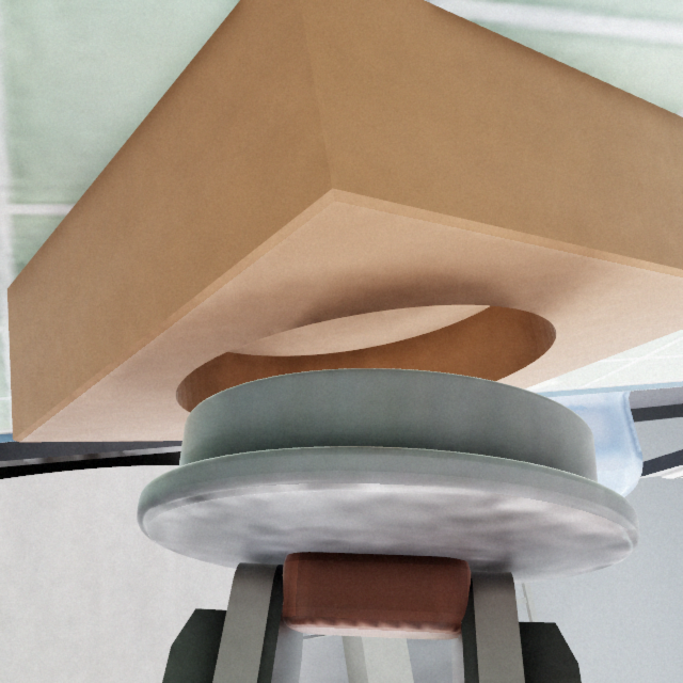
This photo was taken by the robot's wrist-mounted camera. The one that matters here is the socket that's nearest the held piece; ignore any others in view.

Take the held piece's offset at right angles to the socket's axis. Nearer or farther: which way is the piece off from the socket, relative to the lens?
Nearer
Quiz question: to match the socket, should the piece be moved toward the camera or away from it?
Away from it
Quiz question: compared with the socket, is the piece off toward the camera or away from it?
Toward it
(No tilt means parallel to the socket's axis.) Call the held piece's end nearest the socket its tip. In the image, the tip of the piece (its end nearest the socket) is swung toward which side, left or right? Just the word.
right
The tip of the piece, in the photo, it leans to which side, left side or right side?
right
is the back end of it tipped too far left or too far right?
left
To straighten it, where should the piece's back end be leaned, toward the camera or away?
It should be leaned away from the camera.
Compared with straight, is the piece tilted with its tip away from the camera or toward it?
It's tilted with its tip away from the camera.
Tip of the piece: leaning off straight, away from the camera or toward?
Away
